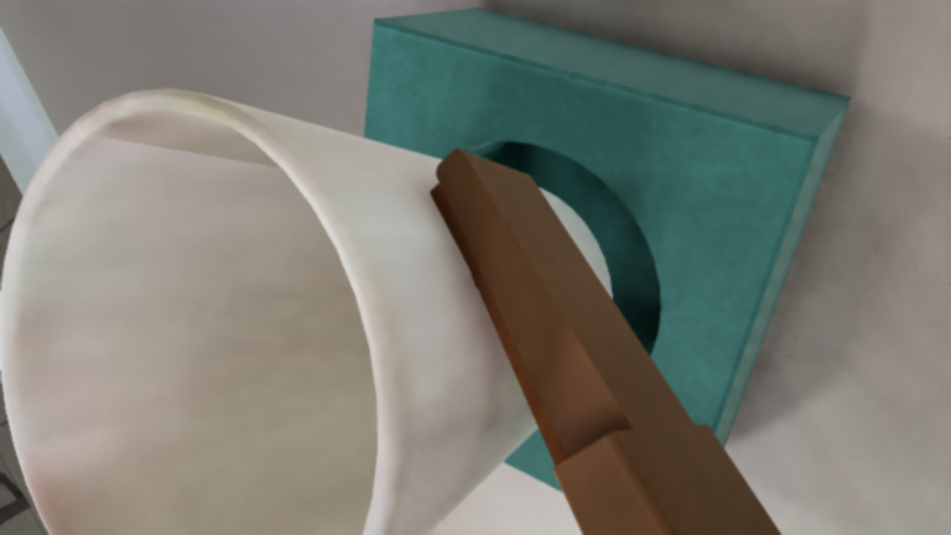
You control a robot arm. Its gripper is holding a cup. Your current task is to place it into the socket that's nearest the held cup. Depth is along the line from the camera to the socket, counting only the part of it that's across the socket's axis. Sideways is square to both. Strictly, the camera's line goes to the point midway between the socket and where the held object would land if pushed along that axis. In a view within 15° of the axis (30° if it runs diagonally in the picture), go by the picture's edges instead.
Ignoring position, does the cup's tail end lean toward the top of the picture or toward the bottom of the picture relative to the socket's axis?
up
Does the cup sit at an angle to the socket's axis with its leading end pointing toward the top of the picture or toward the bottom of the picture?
down
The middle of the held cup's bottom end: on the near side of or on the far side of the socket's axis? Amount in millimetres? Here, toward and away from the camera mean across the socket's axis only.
0.0 mm
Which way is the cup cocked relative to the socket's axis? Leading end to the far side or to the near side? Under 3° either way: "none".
far side
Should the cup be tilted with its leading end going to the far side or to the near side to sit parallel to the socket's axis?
near side
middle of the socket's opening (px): (518, 286)
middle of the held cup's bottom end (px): (503, 297)
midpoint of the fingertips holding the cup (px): (321, 323)
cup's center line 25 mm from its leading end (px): (429, 315)
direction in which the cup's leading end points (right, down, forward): [0.51, -0.09, 0.86]
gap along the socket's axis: 5.9 mm
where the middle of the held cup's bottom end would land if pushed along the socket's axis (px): (518, 286)
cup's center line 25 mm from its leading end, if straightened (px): (430, 351)
